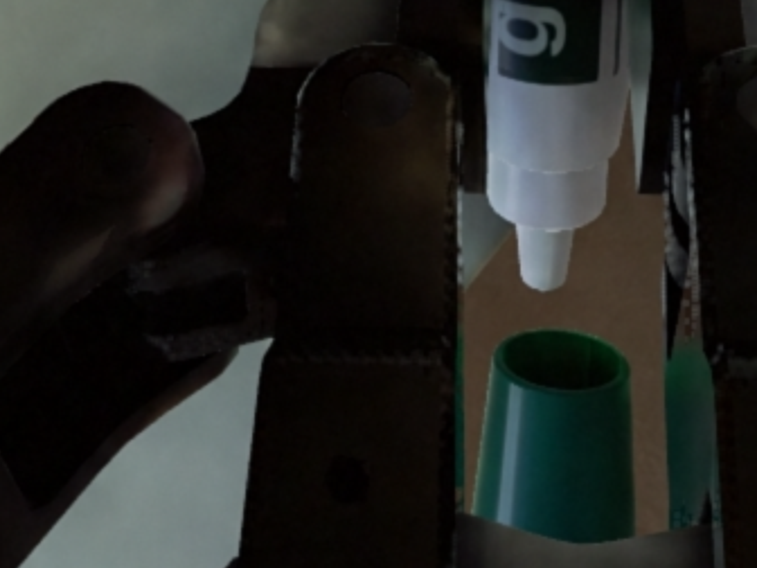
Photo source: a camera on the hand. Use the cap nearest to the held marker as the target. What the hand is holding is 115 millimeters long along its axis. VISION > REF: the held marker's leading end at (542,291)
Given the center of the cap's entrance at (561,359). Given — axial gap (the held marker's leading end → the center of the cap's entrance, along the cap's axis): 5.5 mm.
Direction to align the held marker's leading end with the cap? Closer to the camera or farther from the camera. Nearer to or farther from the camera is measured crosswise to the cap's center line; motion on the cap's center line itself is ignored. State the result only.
Closer
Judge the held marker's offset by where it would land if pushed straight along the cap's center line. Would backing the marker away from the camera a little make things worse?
Yes
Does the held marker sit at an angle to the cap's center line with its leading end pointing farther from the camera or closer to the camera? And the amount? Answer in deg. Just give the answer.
11° farther
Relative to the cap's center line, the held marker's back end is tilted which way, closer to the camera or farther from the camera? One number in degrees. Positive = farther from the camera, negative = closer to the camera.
-11
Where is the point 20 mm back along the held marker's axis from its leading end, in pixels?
(548,137)
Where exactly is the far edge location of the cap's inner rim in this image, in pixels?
(562,331)
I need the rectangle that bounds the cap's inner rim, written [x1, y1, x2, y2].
[502, 331, 621, 390]
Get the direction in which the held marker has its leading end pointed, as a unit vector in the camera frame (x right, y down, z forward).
[0.03, 0.93, 0.36]
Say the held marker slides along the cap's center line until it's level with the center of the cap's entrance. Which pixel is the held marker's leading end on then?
(540,336)
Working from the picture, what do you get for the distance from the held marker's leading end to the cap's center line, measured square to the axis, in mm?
5.6
